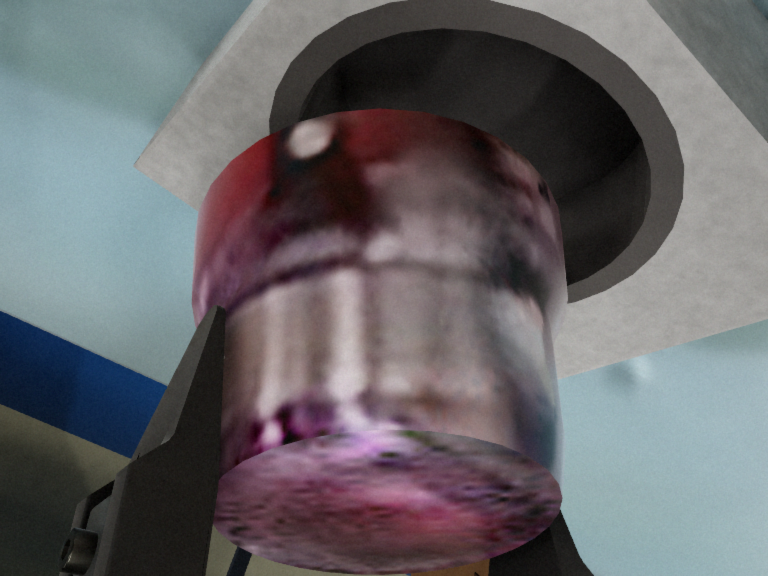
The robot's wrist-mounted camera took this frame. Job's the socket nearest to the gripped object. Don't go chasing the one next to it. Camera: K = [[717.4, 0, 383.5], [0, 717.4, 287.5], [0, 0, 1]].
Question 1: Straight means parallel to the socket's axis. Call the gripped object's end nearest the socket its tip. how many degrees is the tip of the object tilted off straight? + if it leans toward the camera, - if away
-7°
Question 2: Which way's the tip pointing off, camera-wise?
Away from the camera.
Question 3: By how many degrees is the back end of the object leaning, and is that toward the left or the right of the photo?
16°, toward the right.
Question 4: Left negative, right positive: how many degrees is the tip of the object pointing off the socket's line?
-16°
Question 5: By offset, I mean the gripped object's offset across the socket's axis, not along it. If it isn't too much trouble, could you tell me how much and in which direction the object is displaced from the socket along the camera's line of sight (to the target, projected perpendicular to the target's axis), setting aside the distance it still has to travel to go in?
6.6 mm away from the camera
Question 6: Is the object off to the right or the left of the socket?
It's off to the left.
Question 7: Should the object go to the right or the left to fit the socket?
It should go to the right.
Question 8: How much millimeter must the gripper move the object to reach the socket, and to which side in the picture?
13.7 mm to the right
